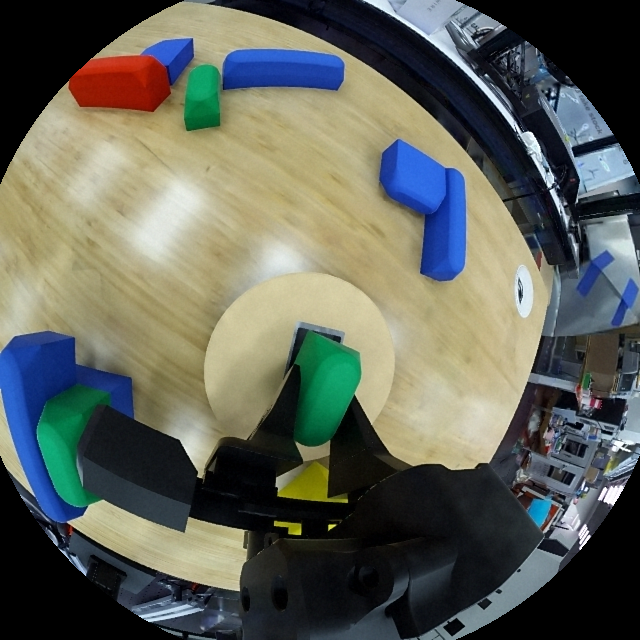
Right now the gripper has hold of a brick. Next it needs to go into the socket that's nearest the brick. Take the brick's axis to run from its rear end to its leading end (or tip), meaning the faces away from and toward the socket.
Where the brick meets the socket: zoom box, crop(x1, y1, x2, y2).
crop(210, 280, 410, 480)
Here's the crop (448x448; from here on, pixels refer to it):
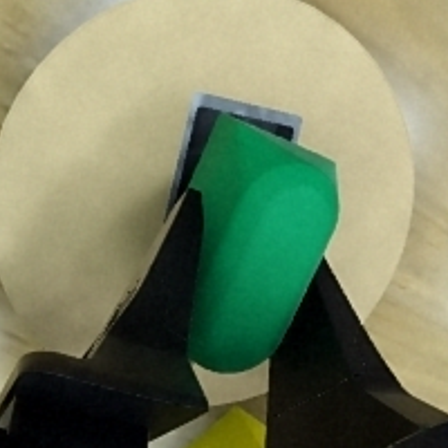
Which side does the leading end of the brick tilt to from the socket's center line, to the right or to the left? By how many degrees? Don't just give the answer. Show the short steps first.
Leading end at (224, 228)
30 mm back along its center line: (255, 266)
If it were straight, that would be at (258, 262)
The difference has a component of 3.1 px to the left
At about 3.77 px/mm, that's 3.1 / 3.77 = 0.8 mm
Its rear end leans asin(0.8 / 30) = 2° that way, so its leading end points to the right
Answer: Right, 2°
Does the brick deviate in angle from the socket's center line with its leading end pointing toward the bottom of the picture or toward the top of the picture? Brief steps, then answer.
Leading end at (224, 228)
30 mm back along its center line: (255, 266)
If it were straight, that would be at (258, 262)
The difference has a component of 3.4 px toward the bottom of the picture
At about 3.61 px/mm, that's 3.4 / 3.61 = 0.9 mm
Its rear end leans asin(0.9 / 30) = 2° that way, so its leading end points toward the top of the picture
Answer: Up
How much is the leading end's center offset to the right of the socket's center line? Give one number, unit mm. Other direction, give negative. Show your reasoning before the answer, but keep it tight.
Leading end at (224, 228), socket at (223, 216)
Gap along the axis ≈ 8.3 mm
Pushed straight in, it lands at (217, 220)
Its miss has a component of 6.7 px to the left
Scale that way ≈ 3.04 px/mm
Offset = 6.7 / 3.04 = 2.2 mm
Answer: -2.2
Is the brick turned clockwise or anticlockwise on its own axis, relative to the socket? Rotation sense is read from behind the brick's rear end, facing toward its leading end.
Clockwise
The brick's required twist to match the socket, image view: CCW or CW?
CCW
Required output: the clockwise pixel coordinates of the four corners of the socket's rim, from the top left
(197, 105), (295, 127), (247, 313), (152, 303)
